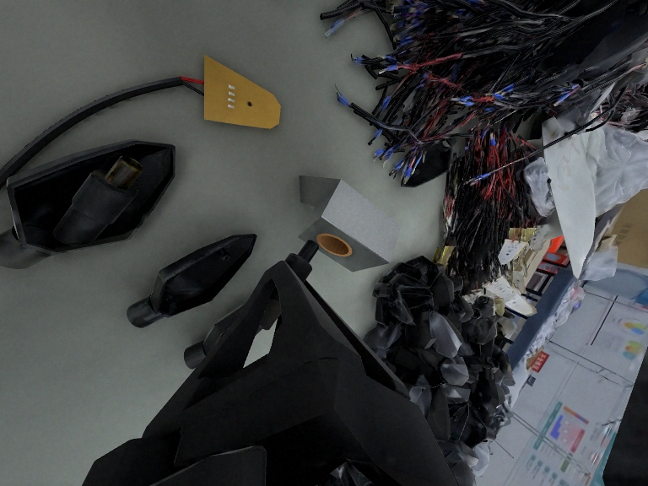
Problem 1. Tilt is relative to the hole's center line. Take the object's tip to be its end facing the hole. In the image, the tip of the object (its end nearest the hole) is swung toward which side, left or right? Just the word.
right
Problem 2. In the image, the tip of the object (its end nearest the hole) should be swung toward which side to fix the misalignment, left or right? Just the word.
left
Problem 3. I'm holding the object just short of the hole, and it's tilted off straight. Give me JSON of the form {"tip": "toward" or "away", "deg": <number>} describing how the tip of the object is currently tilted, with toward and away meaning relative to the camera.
{"tip": "toward", "deg": 5}
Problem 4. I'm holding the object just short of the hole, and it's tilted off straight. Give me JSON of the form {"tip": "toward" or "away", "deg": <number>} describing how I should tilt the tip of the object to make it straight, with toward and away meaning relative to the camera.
{"tip": "away", "deg": 5}
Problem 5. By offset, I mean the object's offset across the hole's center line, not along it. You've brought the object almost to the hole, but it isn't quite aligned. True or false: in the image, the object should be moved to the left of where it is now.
False
